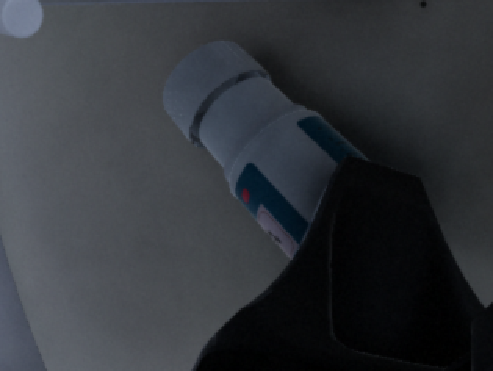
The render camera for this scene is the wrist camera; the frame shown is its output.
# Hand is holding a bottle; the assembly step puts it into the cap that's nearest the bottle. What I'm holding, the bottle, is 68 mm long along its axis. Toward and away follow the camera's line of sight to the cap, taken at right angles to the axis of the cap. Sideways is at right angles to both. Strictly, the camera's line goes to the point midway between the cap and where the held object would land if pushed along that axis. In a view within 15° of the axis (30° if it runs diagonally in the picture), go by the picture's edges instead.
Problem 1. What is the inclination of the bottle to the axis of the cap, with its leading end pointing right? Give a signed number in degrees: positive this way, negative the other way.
0
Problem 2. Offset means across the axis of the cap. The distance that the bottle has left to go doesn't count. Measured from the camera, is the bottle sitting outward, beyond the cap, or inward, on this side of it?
Inward
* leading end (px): [237, 113]
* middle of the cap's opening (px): [233, 111]
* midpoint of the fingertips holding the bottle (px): [347, 223]
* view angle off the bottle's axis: 59°
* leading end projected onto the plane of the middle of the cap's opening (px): [232, 108]
